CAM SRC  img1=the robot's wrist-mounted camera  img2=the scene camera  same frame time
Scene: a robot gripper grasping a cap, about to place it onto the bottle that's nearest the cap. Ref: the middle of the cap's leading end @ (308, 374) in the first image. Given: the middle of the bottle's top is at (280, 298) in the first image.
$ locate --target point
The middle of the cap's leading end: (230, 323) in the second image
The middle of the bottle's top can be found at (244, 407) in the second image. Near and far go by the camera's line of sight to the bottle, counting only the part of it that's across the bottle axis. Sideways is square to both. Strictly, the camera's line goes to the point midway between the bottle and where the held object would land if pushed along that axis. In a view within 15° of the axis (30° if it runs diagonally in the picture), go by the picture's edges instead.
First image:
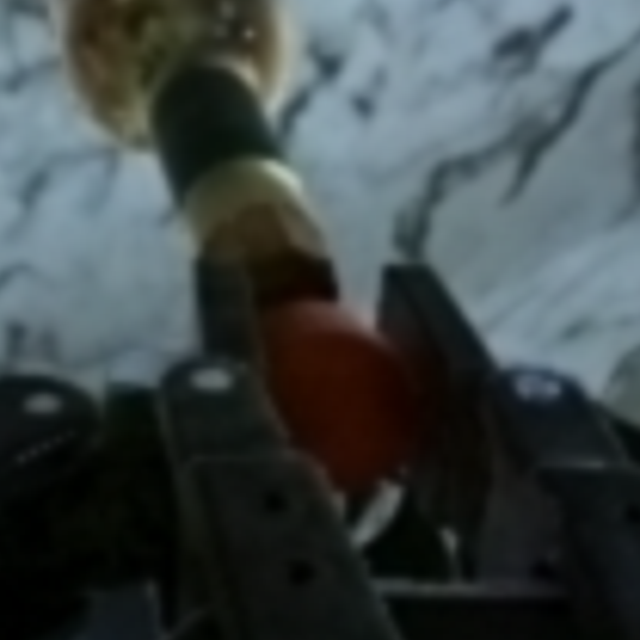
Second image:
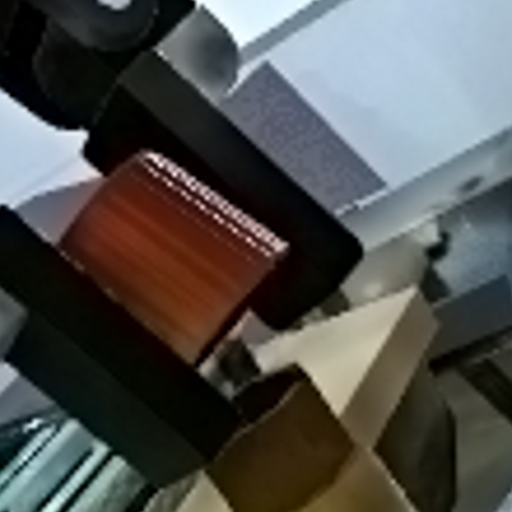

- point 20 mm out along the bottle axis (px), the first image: (316, 387)
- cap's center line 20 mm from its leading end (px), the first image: (336, 425)
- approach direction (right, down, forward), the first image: [-0.16, -0.56, 0.82]
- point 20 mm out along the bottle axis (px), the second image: (155, 279)
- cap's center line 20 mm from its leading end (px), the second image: (103, 220)
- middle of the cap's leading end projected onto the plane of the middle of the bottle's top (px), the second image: (279, 394)
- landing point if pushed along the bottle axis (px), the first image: (288, 326)
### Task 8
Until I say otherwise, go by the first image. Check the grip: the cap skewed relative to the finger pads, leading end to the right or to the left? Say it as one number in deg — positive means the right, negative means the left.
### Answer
-1
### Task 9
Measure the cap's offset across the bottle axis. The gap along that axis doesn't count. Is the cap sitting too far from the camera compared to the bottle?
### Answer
Yes
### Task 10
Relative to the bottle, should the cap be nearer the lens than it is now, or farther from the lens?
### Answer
Nearer
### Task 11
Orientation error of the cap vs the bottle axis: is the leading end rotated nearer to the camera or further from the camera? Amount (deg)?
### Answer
further, 23 degrees
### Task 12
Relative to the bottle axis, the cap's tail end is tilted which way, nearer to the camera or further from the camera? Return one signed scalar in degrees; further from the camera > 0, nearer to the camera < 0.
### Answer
-23
